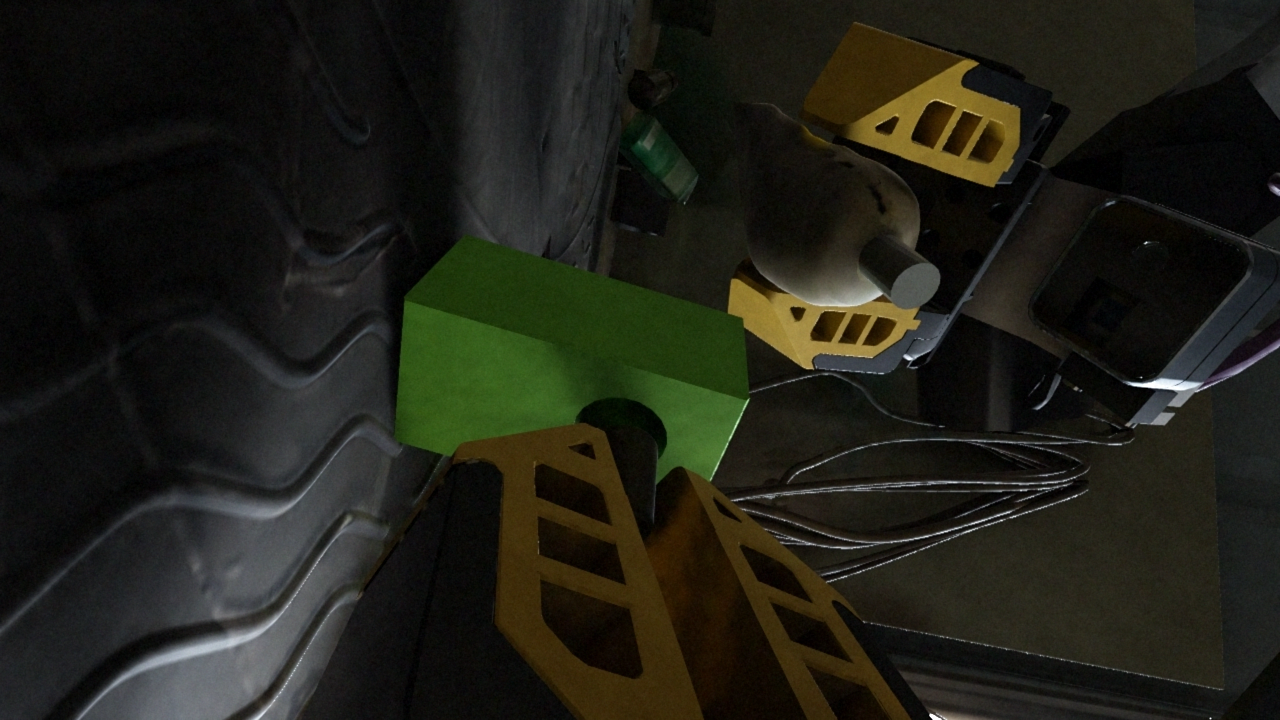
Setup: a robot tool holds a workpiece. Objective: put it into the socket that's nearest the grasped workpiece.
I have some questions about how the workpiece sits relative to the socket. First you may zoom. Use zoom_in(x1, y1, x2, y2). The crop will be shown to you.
zoom_in(510, 330, 690, 510)
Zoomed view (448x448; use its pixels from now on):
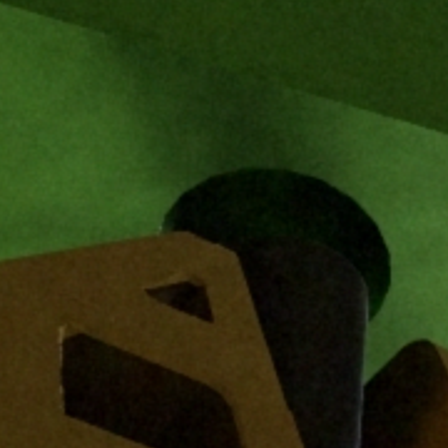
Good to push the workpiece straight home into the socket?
No. Tilt the workpiece's tail end 6° left and 8° closer to the camera, pivoting on its leading end. Then slide it straight in.
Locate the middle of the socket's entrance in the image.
(272, 265)
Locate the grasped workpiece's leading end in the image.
(278, 293)
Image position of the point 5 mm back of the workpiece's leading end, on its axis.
(275, 344)
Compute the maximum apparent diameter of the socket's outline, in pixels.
239
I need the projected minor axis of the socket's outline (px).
185
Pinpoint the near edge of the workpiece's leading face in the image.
(292, 232)
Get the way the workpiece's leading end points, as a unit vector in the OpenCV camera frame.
[0.03, -0.65, 0.76]
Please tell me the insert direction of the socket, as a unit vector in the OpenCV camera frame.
[0.10, -0.52, 0.85]
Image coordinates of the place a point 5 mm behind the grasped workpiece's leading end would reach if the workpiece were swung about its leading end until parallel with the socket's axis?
(270, 336)
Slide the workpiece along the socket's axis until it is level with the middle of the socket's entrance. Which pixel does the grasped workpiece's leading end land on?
(285, 261)
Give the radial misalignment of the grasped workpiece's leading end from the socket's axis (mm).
1.1
